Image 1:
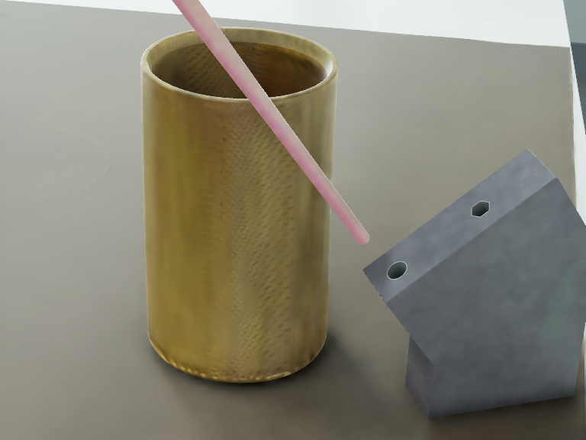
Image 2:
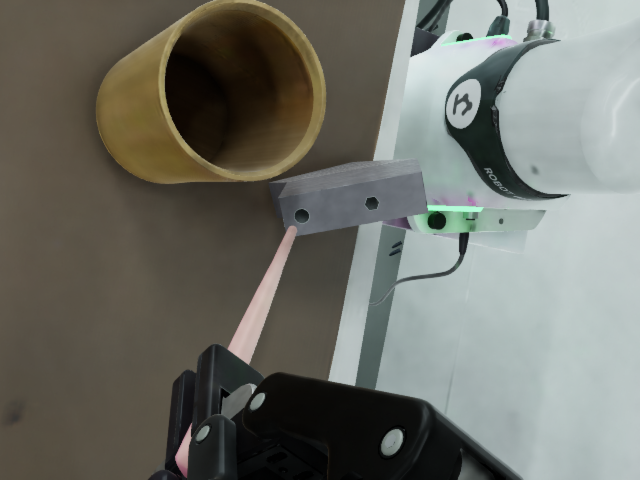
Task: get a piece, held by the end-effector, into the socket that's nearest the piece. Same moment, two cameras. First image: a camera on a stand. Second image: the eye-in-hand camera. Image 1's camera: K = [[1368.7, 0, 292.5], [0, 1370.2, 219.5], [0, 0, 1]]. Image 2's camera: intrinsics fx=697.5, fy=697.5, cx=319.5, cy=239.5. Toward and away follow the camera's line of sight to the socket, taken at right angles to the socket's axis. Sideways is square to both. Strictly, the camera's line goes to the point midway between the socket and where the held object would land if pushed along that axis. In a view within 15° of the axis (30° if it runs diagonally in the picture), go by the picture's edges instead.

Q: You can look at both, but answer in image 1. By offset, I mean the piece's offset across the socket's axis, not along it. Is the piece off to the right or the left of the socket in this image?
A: The left
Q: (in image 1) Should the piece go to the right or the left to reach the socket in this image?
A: The right
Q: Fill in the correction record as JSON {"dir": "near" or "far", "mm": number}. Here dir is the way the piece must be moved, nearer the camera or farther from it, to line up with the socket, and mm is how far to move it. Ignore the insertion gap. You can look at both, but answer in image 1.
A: {"dir": "far", "mm": 1}
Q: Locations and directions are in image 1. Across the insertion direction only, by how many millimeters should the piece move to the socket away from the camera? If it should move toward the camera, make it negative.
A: +1 mm
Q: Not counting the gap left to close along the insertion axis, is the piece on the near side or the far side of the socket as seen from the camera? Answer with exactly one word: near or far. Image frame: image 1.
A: near
